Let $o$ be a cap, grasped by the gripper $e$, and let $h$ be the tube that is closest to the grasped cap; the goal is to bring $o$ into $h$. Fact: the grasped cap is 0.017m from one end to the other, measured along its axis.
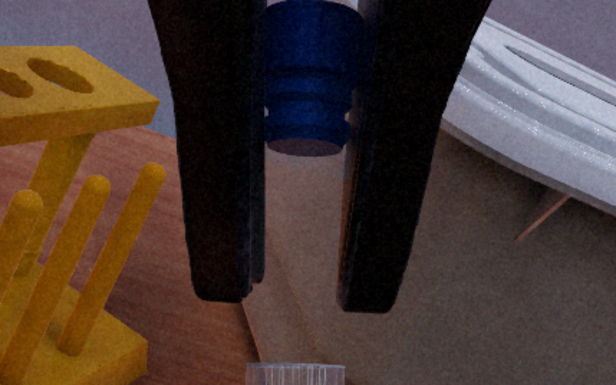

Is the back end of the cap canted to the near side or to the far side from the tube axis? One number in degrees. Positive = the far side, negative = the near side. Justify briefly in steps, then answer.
Leading end at [304, 147]
10 mm back along its center line: [309, 69]
If it were straight, that would be at [307, 69]
The difference has a component of 0.1 px to the near side
At about 2.55 px/mm, that's 0.1 / 2.55 = 0.0 mm
Its back end leans asin(0.0 / 10) = 0° that way
Answer: 0
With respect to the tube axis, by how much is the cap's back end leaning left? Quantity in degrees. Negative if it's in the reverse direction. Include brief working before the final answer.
Leading end at [304, 147]
10 mm back along its center line: [309, 69]
If it were straight, that would be at [307, 69]
The difference has a component of 2.2 px right
At about 8.06 px/mm, that's 2.2 / 8.06 = 0.3 mm
Its back end leans asin(0.3 / 10) = 2° that way, so its leading end points left
Answer: -2
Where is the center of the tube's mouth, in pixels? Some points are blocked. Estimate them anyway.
[295, 365]
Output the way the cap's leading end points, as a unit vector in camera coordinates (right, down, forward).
[-0.05, 0.98, -0.19]
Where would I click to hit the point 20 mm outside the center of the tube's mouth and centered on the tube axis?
[300, 204]
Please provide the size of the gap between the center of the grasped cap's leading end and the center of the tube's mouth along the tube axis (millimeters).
26.1
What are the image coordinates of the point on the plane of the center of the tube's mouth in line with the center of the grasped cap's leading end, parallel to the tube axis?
[298, 363]
